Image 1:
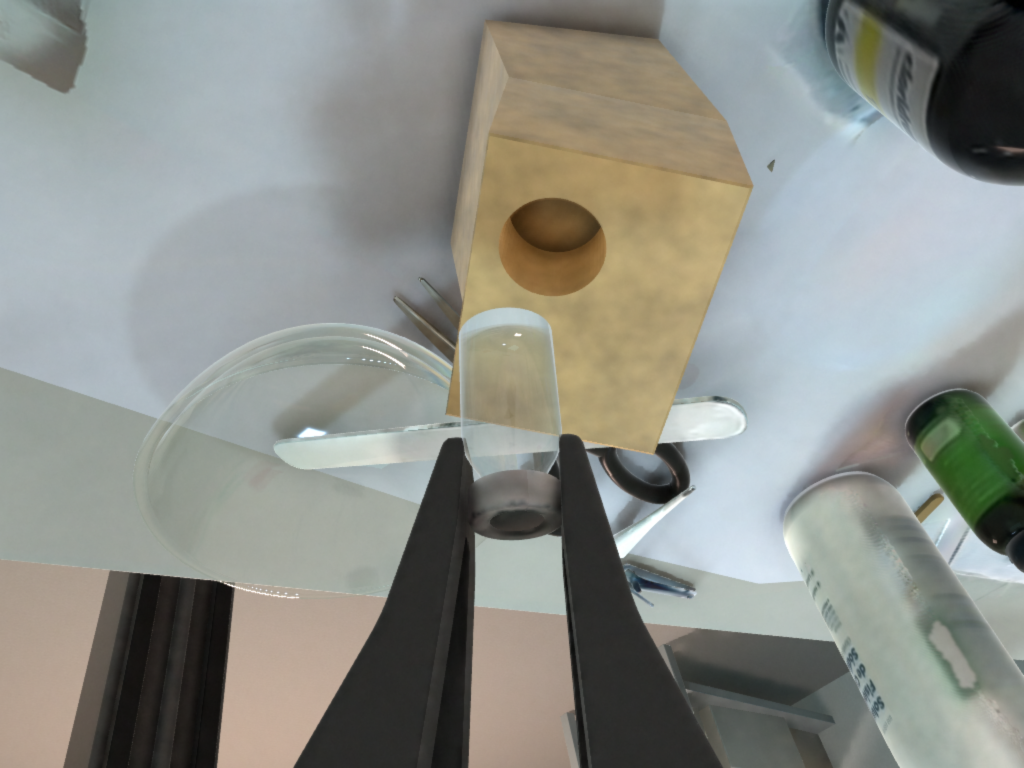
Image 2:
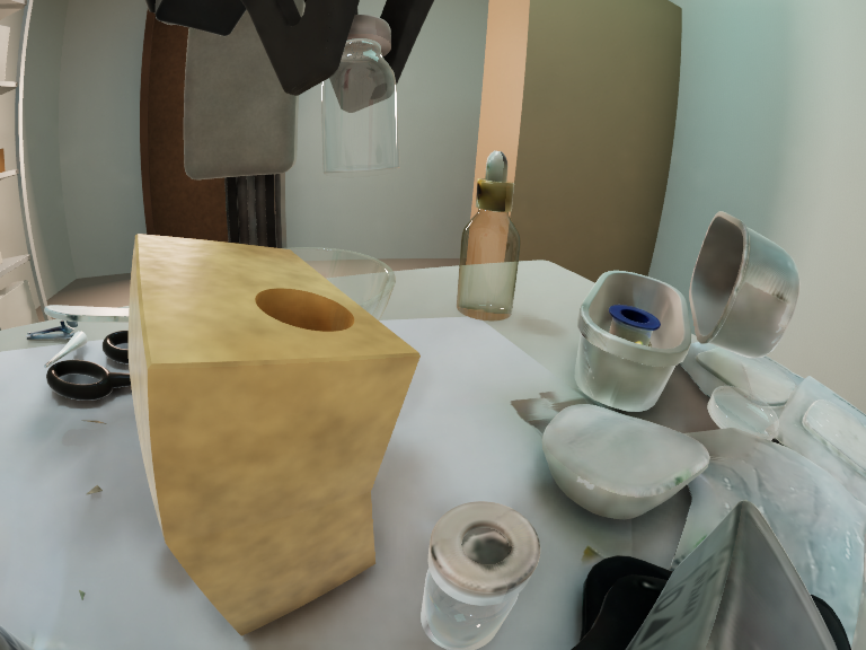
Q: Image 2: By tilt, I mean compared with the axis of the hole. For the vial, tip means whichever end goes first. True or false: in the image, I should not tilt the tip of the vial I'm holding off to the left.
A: False
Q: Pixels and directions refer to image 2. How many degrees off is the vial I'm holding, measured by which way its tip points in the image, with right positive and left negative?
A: 20°
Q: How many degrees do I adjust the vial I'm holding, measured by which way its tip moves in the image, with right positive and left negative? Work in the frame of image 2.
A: -20°
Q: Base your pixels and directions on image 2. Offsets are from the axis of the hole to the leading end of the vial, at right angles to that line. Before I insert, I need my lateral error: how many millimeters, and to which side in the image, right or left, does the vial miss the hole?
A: 3.4 mm, right
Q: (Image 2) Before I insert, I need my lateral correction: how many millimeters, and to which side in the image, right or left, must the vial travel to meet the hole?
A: 3.4 mm, left
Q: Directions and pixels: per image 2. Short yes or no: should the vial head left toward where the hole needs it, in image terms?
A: Yes
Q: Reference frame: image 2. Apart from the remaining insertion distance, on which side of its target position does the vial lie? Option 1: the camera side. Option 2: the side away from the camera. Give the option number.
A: 2
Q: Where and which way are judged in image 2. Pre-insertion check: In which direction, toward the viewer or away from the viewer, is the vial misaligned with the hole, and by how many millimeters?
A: Away from the viewer, 5.9 mm
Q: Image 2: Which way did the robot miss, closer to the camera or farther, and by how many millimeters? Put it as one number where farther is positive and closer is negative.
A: +5.9 mm
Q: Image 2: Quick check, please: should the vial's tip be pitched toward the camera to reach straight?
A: No
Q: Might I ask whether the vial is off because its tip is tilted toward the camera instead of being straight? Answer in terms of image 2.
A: Yes
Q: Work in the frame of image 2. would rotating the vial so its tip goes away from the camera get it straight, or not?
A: yes
